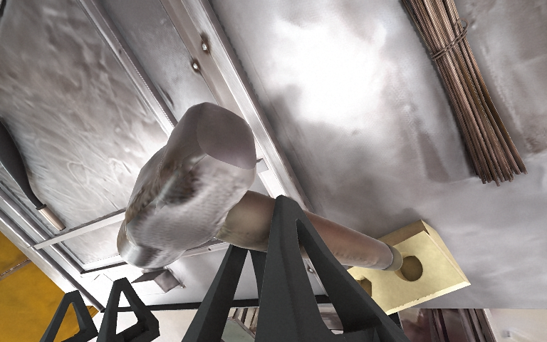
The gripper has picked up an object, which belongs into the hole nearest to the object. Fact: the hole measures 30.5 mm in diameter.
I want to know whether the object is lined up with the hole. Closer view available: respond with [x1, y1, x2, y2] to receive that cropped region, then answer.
[330, 220, 440, 330]
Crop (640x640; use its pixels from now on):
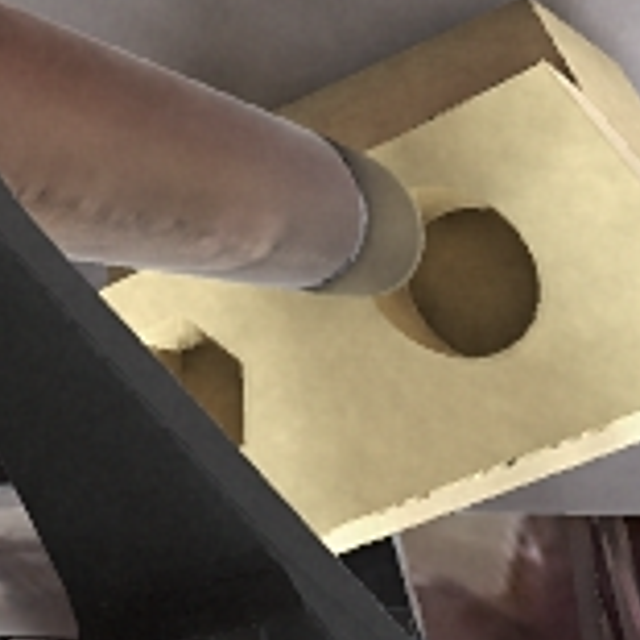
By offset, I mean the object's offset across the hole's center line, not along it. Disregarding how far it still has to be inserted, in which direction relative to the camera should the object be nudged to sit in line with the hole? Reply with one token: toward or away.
toward
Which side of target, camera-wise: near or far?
Far.
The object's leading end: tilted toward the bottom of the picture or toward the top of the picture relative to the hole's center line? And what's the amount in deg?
Up, 2°
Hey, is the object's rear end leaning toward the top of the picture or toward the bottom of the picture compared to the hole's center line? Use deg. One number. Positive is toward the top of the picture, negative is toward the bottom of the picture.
-2
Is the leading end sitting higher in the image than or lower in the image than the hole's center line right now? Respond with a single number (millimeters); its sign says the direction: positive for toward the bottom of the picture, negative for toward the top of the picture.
-1.4
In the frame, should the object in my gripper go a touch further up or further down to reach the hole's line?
down
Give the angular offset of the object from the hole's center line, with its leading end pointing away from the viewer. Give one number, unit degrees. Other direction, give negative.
1
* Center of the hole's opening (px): (445, 269)
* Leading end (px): (349, 222)
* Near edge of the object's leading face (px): (425, 252)
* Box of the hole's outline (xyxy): [360, 186, 539, 358]
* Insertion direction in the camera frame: [0.71, 0.40, 0.58]
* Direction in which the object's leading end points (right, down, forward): [0.71, 0.36, 0.60]
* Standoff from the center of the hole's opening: 18.1 mm
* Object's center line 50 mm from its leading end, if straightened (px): (239, 177)
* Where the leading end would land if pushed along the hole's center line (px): (382, 236)
